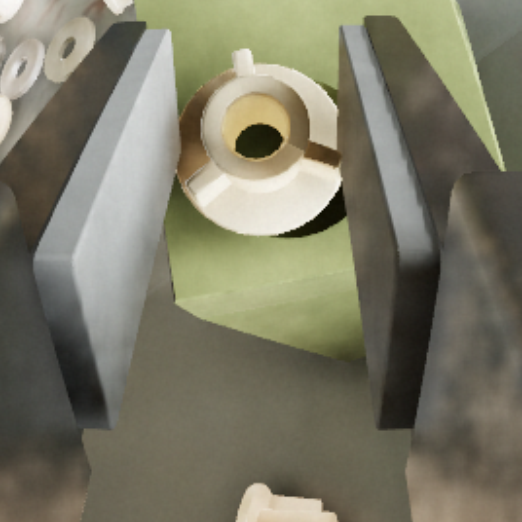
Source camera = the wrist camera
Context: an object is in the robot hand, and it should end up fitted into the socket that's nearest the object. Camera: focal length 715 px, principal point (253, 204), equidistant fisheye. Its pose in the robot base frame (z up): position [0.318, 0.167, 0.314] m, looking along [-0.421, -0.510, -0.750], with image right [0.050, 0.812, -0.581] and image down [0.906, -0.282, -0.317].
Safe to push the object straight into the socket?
Not yet. Tilt the object's tail end 11 degrees to the far side, pivoting on its leading end. Move the object 4 mm right. Then guide it straight in.
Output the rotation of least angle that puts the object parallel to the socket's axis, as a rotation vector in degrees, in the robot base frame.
[2, -9, 5]
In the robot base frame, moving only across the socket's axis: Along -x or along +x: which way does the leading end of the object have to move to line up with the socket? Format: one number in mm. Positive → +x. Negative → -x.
-1
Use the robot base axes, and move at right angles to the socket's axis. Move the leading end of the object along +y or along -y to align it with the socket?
+y
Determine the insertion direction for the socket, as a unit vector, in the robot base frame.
[-0.17, -0.49, -0.86]
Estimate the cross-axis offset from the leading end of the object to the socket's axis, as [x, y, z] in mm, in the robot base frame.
[-0.6, 3.3, -1.8]
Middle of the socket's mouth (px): (288, 154)
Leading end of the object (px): (260, 150)
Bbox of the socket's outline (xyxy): [204, 77, 373, 237]
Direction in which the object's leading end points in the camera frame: [0.04, 0.07, 1.00]
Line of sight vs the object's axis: 9 degrees
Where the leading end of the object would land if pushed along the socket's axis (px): (263, 160)
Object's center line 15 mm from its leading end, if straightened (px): (250, 109)
